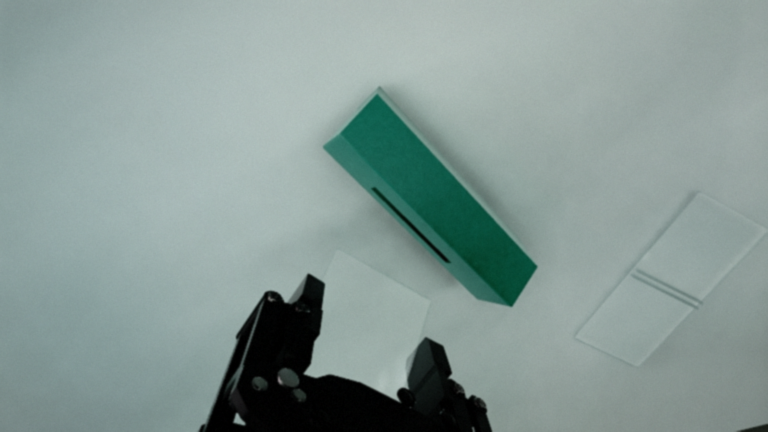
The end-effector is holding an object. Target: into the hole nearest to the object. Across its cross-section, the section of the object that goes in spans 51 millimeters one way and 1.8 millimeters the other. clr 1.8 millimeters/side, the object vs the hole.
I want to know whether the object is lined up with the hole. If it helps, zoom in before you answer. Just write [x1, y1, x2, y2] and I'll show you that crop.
[220, 90, 550, 420]
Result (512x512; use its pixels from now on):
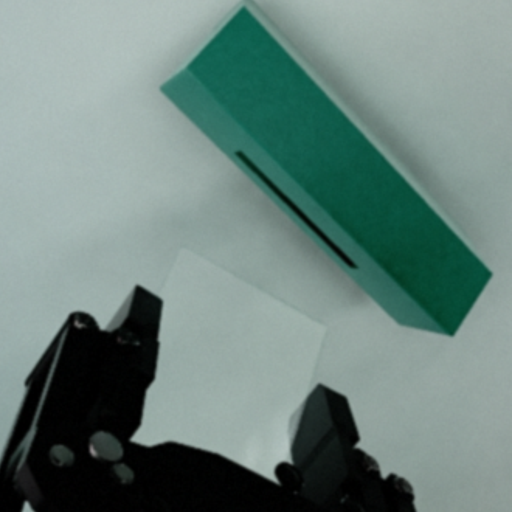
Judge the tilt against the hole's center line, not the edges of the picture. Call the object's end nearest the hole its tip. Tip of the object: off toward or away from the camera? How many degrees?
Away, 13°
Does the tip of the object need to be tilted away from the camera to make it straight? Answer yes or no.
no
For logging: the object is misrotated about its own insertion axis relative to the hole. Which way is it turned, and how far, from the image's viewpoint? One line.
counterclockwise 7 degrees
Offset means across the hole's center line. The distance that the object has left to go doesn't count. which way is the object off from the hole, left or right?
right
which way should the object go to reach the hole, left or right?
left
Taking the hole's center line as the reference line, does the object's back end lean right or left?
Right
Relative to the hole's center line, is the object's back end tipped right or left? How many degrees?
Right, 15 deg
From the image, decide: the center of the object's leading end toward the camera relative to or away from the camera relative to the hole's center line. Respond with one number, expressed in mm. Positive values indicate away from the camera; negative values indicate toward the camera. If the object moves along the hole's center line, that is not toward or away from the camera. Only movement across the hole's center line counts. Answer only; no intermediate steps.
-7.9
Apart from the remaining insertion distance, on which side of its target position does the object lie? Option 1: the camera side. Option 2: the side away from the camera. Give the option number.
1
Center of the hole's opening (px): (298, 212)
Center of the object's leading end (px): (257, 286)
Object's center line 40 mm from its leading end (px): (206, 421)
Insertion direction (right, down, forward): [0.60, -0.74, 0.30]
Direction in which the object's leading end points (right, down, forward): [0.33, -0.79, 0.51]
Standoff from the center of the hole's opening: 28.0 mm
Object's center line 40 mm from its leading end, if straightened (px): (168, 402)
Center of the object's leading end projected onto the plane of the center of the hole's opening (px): (313, 213)
